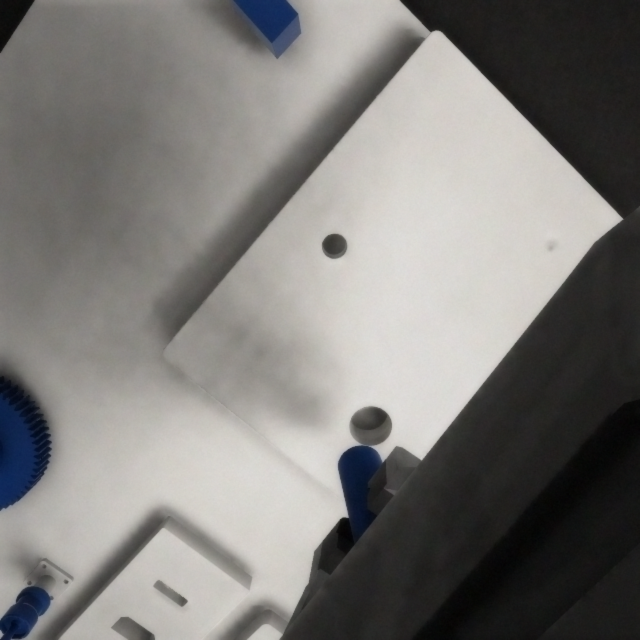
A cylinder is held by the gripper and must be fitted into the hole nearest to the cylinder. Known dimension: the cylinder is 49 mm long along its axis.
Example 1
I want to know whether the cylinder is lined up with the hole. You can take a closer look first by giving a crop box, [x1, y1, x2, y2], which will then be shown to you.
[280, 360, 470, 550]
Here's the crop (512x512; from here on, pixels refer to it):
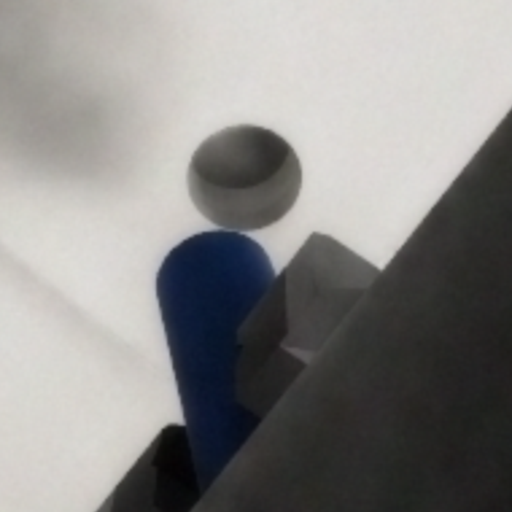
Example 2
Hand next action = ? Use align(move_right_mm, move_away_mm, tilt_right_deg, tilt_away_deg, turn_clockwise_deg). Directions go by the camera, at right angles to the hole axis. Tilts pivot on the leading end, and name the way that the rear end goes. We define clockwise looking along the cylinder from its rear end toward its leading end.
align(6.2, -3.5, -6, -6, 0)
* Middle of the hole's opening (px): x=243, y=178
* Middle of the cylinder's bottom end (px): x=214, y=279
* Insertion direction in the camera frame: [0.02, -0.24, 0.97]
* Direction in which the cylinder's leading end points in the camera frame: [-0.10, -0.31, 0.94]
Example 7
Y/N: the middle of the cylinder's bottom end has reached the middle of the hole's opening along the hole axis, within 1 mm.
No
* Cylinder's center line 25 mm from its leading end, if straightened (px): x=227, y=394
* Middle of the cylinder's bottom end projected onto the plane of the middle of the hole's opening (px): x=205, y=205
